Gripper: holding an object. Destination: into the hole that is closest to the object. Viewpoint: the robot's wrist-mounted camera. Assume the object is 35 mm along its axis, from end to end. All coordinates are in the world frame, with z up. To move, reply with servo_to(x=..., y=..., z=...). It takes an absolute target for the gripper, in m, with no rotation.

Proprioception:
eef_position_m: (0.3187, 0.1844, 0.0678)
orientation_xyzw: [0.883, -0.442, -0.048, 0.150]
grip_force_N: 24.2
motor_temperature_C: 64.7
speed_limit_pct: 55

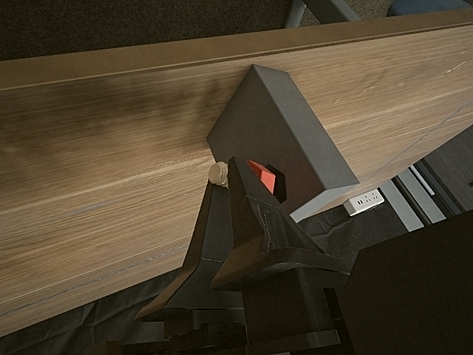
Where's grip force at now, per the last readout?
24.2 N
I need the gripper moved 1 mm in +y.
servo_to(x=0.3187, y=0.1854, z=0.0678)
